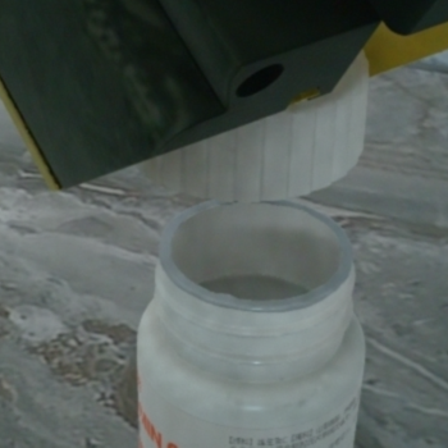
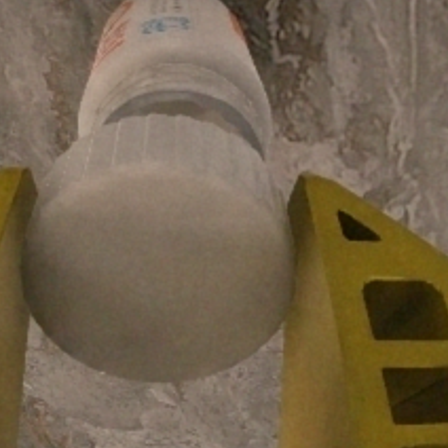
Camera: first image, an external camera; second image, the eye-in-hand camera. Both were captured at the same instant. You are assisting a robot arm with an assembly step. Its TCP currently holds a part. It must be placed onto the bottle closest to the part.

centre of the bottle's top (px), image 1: [255, 246]
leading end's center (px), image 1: [241, 135]
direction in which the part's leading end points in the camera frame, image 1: [0.01, 0.84, 0.54]
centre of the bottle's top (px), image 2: [176, 175]
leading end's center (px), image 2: [160, 230]
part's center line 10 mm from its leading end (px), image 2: [158, 267]
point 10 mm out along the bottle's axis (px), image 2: [176, 201]
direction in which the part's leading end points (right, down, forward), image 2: [0.14, -0.46, 0.88]
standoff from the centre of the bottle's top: 23.3 mm
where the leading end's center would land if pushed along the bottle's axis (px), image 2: [162, 165]
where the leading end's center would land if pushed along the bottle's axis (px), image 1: [236, 246]
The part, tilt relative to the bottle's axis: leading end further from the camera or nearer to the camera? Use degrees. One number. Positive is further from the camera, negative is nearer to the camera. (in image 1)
1
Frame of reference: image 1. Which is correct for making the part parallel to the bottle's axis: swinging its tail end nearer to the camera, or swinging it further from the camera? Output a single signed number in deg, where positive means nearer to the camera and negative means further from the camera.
-1
